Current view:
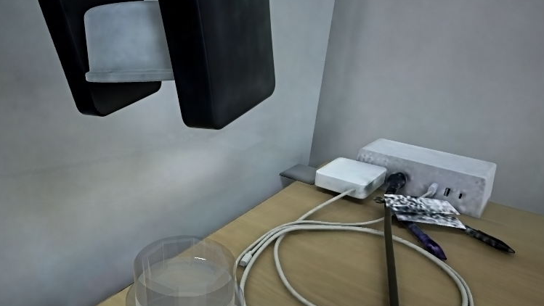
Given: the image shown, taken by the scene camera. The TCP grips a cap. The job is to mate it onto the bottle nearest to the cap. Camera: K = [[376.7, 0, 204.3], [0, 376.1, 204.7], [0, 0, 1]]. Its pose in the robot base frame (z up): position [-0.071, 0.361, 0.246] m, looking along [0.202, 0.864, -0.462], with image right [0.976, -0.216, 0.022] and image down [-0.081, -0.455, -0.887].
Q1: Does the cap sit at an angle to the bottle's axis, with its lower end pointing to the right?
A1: Yes

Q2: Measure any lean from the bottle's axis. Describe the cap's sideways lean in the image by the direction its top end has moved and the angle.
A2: Left, 3°

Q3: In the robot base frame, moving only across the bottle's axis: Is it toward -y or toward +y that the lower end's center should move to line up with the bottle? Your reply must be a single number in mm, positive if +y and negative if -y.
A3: -4

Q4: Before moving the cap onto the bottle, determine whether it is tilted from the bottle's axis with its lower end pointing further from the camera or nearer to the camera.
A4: Nearer

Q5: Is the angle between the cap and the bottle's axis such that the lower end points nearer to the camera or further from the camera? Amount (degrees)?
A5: Nearer, 6°

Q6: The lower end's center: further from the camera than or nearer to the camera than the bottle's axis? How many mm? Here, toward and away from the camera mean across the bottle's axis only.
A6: Further, 4 mm

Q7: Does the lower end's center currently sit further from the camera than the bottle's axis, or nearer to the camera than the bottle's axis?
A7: Further

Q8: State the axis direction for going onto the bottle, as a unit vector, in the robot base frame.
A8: [0.00, 0.00, -1.00]

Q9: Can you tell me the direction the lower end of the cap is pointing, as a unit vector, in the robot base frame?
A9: [0.03, -0.12, -0.99]

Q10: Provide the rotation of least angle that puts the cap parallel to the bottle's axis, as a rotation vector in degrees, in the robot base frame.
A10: [7, 2, 0]

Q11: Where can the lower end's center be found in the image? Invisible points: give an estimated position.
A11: [160, 77]

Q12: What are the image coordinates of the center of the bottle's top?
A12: [185, 261]

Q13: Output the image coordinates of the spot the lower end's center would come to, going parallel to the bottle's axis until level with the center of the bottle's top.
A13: [166, 253]
